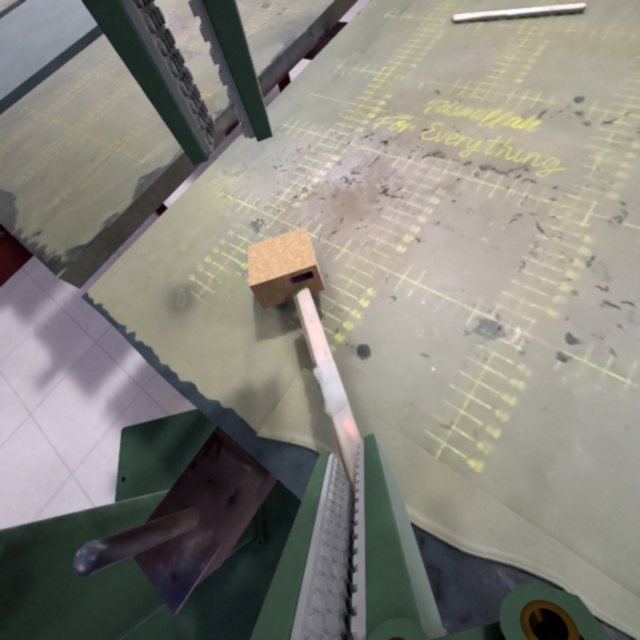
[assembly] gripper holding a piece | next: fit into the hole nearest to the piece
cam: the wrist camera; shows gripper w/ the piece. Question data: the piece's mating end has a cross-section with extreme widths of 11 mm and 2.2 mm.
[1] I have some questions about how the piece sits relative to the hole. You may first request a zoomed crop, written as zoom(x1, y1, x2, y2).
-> zoom(260, 260, 360, 360)
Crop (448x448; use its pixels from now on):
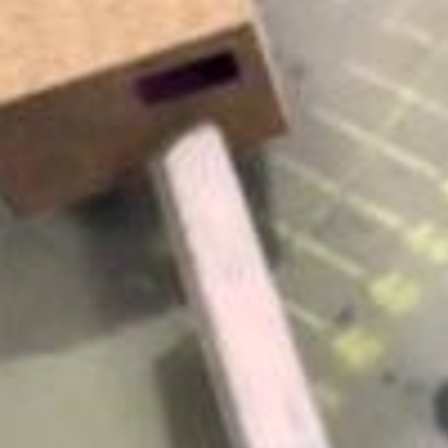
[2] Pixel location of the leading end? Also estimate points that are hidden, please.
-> [180, 133]
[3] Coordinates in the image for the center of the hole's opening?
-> [188, 79]
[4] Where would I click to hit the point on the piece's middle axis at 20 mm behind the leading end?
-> [214, 242]
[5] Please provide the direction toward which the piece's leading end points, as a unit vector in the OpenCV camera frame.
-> [-0.27, -0.77, 0.58]
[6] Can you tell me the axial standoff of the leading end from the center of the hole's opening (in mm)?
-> 5.2
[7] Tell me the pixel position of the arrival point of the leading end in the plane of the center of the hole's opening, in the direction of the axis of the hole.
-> [175, 108]
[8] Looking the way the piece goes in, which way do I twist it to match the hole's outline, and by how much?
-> Clockwise, 14°
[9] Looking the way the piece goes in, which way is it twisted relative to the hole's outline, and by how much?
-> Counterclockwise, 14°
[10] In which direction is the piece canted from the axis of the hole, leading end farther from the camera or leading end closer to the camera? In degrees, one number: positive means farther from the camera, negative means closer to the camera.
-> -4
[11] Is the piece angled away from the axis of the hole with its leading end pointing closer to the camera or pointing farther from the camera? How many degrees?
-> 4 degrees closer
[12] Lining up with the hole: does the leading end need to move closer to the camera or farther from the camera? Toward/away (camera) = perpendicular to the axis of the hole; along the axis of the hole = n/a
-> closer
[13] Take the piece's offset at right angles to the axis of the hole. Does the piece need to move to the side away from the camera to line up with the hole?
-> No
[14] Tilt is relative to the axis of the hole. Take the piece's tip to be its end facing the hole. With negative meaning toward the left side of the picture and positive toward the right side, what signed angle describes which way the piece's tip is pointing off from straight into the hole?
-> -5°
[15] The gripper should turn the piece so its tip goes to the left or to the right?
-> So the tip goes to the right.
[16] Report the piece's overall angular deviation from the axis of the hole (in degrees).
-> 6
